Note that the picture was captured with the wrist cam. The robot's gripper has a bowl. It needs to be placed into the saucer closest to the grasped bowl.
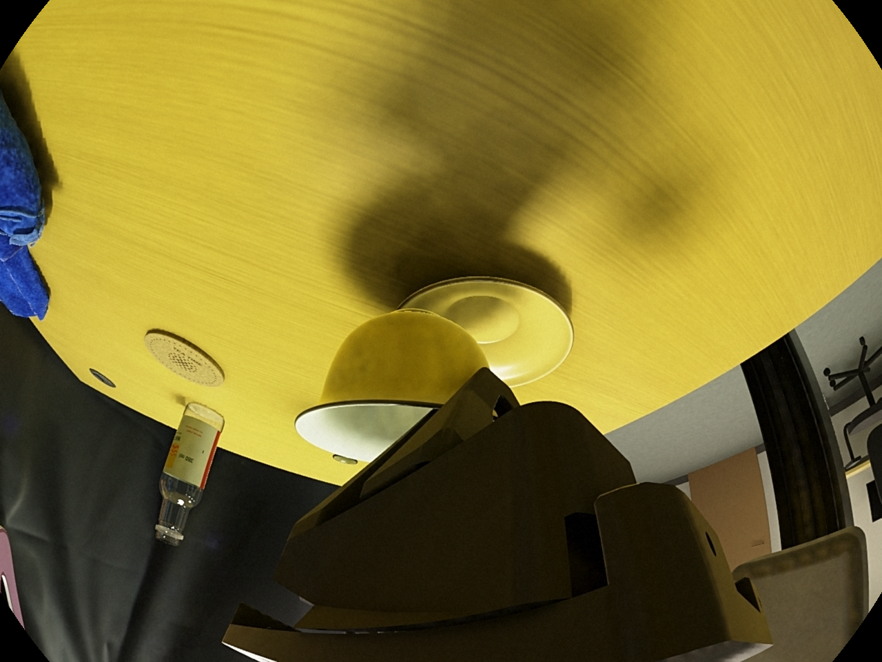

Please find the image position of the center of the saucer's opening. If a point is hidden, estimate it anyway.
(481, 346)

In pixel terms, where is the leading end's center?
(414, 329)

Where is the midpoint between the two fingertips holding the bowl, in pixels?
(483, 387)

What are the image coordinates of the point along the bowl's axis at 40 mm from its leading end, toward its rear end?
(409, 408)

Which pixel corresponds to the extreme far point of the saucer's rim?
(471, 388)

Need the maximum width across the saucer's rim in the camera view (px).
177 px

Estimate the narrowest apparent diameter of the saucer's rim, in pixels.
105 px

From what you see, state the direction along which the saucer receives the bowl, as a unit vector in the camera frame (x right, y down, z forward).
[0.09, -0.79, 0.60]

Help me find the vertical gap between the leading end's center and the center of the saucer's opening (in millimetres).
4.1 mm

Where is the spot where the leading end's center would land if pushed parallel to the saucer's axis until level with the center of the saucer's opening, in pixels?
(415, 322)

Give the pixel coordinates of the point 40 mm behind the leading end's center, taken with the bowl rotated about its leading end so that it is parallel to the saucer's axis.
(401, 405)

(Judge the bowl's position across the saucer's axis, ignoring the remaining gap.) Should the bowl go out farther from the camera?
Yes

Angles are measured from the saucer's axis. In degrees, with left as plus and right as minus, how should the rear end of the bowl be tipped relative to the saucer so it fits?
+5°

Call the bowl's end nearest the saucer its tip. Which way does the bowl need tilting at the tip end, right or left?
Right

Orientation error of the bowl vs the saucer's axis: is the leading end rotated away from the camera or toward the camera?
Toward

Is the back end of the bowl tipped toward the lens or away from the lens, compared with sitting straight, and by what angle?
Away from the lens, 3°
